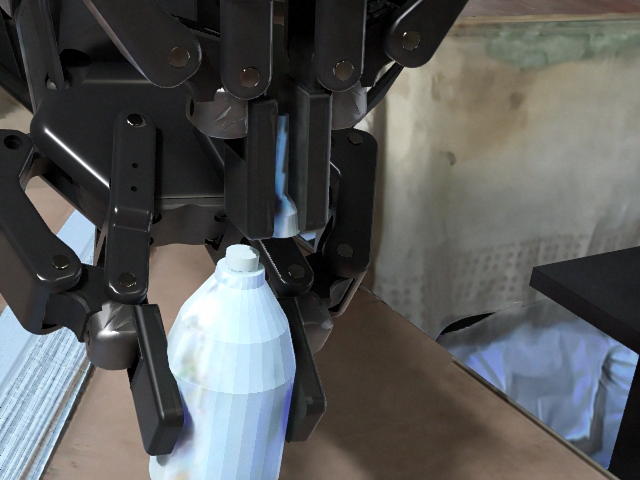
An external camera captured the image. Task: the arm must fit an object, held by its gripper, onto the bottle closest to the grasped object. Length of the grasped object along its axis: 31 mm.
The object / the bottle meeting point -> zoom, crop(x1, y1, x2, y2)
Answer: crop(170, 60, 460, 350)
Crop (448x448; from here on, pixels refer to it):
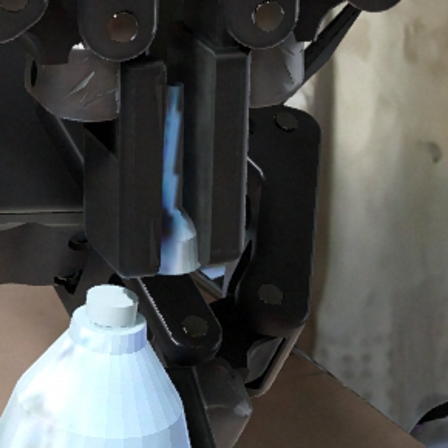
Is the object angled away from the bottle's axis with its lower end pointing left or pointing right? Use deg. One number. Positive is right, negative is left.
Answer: 4
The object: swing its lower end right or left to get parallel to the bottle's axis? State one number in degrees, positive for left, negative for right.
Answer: 4
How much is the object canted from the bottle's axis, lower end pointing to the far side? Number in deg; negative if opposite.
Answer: -2
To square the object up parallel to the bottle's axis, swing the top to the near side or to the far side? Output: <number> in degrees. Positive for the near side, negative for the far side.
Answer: 2
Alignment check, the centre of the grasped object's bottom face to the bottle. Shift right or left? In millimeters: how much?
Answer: left, 8.0 mm
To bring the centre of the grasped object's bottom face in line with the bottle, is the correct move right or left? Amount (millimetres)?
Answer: left, 8.0 mm
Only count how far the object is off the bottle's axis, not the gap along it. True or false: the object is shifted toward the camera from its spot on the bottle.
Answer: True
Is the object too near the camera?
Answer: Yes
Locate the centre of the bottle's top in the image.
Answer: [112, 296]
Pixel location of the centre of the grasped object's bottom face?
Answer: [164, 259]
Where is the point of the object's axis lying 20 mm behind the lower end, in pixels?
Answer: [172, 149]
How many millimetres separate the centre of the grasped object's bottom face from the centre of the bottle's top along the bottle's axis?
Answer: 9.6 mm
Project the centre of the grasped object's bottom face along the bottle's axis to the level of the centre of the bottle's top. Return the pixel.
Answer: [157, 309]
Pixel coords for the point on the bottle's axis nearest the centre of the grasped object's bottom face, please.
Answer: [119, 246]
